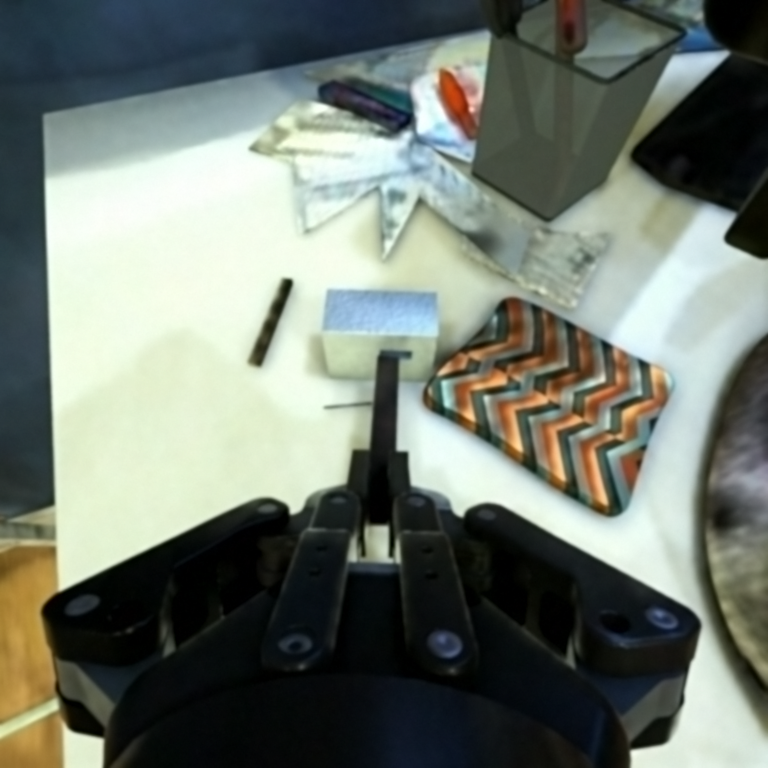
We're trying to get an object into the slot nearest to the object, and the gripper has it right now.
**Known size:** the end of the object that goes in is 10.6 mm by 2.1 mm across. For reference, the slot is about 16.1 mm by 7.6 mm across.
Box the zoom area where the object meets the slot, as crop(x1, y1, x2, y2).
crop(350, 290, 480, 420)
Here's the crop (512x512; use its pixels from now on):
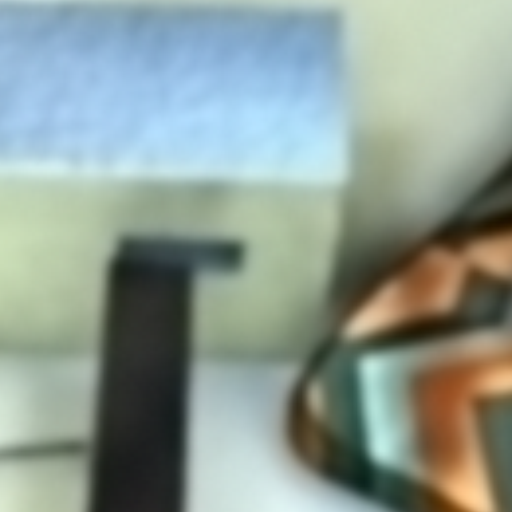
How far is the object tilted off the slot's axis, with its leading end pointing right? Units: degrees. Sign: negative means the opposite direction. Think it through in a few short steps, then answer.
Leading end at (150, 265)
30 mm back along its center line: (141, 459)
If it were straight, that would be at (140, 486)
The difference has a component of 0.1 px right
At about 8.96 px/mm, that's 0.1 / 8.96 = 0.0 mm
Its tail end leans asin(0.0 / 30) = 0° that way
Final answer: 0
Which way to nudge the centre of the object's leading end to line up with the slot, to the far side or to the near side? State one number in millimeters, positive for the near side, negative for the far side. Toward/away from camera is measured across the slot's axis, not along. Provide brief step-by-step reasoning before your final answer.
Leading end at (150, 265), slot at (180, 255)
Gap along the axis ≈ 4.9 mm
Pushed straight in, it lands at (151, 231)
Its miss has a component of 23.1 px to the near side
Scale that way ≈ 4.6 px/mm
Offset = 23.1 / 4.6 = 5.0 mm
Final answer: -5.0
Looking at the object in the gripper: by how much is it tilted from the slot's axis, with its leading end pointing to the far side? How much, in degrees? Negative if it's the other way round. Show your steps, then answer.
If it were straight, the object would be seen about 56° from end-on
It's seen about 46° from end-on
Its tail end leans 56 - 46 = 10° to the near side, so its leading end points to the far side
Final answer: 10
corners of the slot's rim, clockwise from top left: (115, 236), (246, 240), (243, 275), (115, 270)
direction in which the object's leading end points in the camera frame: [0.04, -0.75, 0.66]
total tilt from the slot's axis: 11°
